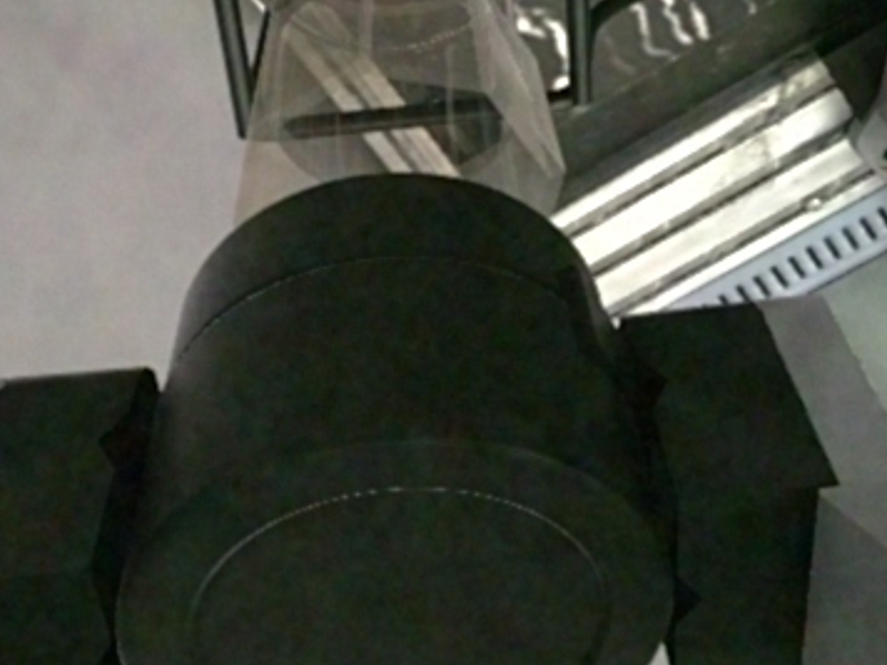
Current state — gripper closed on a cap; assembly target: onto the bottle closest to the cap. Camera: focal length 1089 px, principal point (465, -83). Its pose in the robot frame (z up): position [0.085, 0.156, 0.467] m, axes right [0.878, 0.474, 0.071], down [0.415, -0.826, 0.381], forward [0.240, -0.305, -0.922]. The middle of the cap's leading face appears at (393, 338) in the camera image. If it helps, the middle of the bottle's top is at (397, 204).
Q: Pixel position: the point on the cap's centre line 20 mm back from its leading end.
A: (399, 585)

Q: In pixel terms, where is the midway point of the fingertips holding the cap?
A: (395, 388)

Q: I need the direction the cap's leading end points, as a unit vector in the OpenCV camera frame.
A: [-0.08, -0.42, 0.90]

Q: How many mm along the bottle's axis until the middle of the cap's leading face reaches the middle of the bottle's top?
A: 10.8 mm

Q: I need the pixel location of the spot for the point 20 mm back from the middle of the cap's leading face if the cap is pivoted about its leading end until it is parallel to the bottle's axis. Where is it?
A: (396, 576)

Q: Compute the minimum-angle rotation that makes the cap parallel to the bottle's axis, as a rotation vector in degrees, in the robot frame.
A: [-2, -2, 0]

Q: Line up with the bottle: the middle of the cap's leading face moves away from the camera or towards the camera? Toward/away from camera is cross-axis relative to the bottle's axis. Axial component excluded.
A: towards

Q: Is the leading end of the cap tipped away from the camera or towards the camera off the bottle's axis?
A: towards

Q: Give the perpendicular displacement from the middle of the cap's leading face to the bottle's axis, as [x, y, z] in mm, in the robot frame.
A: [-1.7, 4.3, 0.0]

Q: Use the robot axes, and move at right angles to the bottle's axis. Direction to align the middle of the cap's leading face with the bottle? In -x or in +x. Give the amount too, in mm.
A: -x, 1.7 mm
